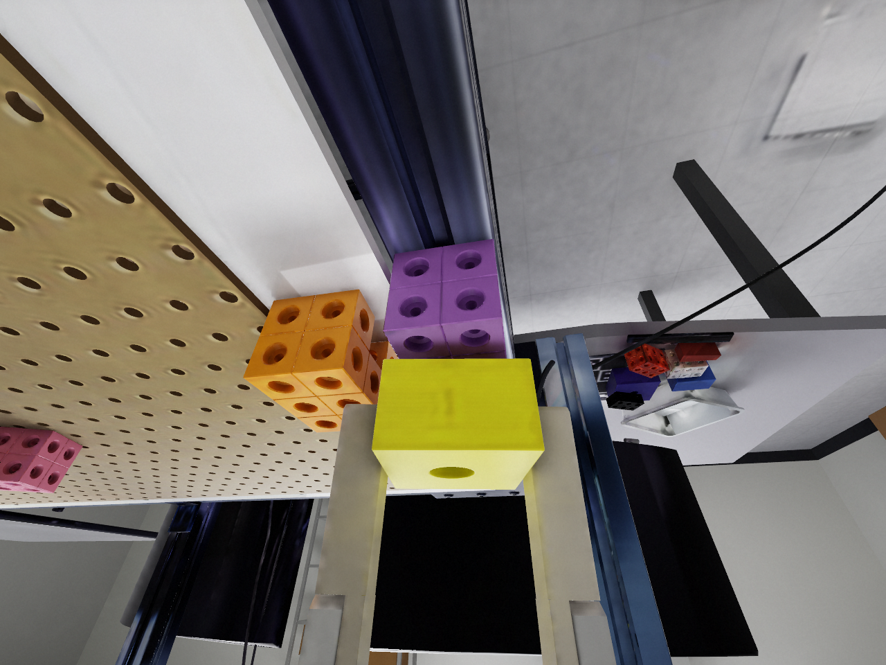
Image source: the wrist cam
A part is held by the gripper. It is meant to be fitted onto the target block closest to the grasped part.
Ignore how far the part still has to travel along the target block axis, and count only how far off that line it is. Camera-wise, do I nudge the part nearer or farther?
nearer

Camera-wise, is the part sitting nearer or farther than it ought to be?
farther

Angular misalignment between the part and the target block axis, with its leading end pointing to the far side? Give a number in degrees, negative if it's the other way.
-1

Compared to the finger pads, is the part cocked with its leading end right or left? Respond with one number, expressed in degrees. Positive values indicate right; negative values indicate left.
0

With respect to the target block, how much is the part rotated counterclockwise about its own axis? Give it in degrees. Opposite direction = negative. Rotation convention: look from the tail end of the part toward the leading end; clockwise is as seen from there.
-11

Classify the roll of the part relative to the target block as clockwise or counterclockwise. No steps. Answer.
clockwise
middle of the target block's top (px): [455, 369]
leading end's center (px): [455, 392]
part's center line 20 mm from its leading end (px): [456, 443]
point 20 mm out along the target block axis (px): [456, 416]
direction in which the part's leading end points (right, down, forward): [0.01, -0.82, 0.58]
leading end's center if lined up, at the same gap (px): [456, 390]
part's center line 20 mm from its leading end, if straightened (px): [456, 443]
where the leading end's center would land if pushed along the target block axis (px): [455, 371]
